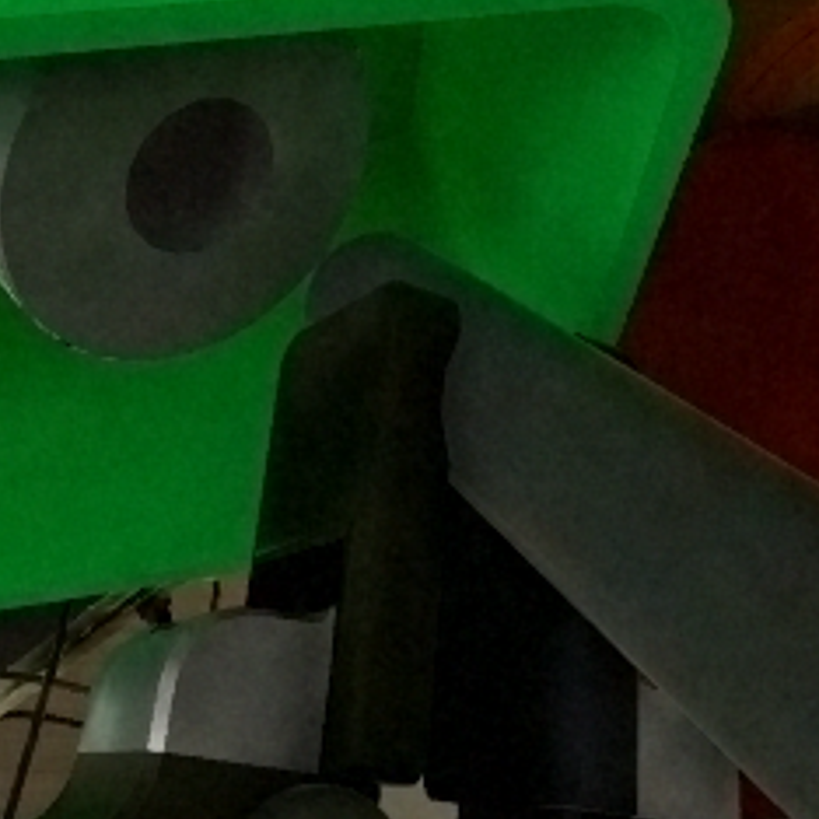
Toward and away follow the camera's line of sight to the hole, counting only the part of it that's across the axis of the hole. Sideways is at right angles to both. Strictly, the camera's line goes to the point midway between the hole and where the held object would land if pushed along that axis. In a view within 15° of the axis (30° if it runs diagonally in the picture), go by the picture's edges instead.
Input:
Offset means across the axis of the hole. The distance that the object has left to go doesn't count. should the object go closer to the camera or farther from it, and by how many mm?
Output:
closer to the camera, 20.4 mm
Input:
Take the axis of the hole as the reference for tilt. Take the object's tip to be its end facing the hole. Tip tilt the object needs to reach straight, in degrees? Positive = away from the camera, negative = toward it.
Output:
-22.4°
